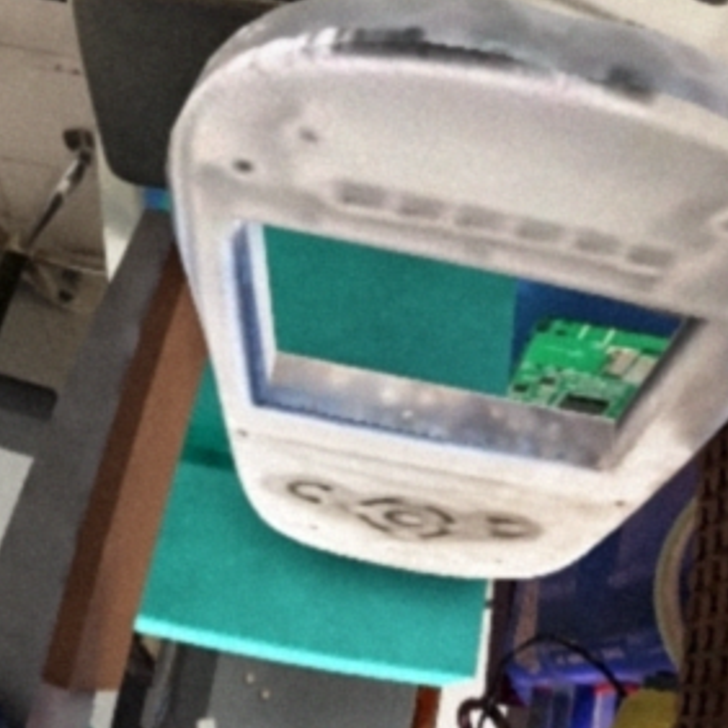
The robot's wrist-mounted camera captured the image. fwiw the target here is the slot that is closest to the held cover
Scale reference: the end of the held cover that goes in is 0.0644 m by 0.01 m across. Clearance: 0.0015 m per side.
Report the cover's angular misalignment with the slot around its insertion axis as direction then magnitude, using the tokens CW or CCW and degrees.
CW 2
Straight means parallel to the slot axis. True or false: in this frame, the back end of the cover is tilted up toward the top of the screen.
True
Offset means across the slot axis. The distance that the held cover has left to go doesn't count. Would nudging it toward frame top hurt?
No
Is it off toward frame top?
No
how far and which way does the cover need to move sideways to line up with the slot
26.1 mm left
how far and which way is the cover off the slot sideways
26.1 mm right
